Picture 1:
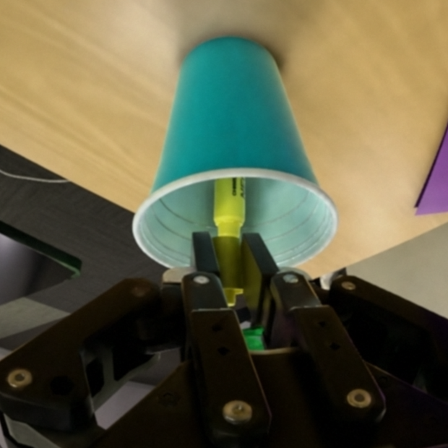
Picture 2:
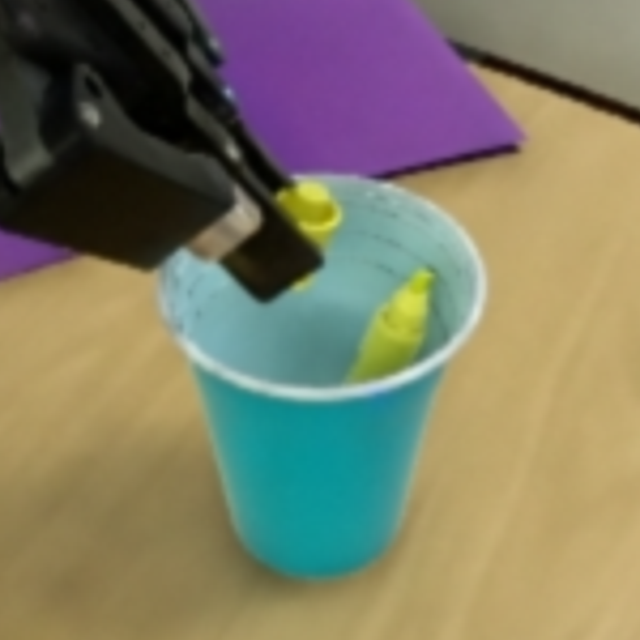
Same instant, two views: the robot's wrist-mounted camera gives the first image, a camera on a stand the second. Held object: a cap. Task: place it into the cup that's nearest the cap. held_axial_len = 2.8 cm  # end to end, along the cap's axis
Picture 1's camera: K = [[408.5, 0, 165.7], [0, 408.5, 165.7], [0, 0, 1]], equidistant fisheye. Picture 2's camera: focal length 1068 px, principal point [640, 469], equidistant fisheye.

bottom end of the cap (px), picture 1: [223, 240]
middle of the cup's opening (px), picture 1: [236, 238]
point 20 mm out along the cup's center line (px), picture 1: [237, 277]
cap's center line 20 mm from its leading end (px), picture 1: [224, 286]
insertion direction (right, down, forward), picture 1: [0.07, -0.78, 0.63]
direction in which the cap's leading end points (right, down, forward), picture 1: [0.02, -0.90, 0.43]
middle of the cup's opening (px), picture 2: [321, 270]
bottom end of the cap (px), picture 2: [288, 272]
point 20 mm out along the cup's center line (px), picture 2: [323, 216]
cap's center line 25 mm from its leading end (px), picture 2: [310, 199]
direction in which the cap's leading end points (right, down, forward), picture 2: [-0.42, 0.66, 0.62]
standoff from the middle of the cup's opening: 7.4 mm
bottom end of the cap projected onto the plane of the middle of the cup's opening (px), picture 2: [288, 291]
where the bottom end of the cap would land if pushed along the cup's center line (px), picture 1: [222, 225]

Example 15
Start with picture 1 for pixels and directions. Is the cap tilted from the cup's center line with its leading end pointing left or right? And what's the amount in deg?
left, 1°

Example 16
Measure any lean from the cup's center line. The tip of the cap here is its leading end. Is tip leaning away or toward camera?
toward

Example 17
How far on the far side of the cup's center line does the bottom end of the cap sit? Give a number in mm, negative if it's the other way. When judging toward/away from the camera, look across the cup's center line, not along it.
-11.7

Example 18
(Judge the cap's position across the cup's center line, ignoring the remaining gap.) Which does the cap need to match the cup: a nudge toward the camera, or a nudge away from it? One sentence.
It needs a nudge away from the camera.

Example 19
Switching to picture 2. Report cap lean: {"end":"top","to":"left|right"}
{"end":"top","to":"right"}

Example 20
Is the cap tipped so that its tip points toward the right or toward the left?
Its tip points toward the left.

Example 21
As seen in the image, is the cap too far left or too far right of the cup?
Too far left
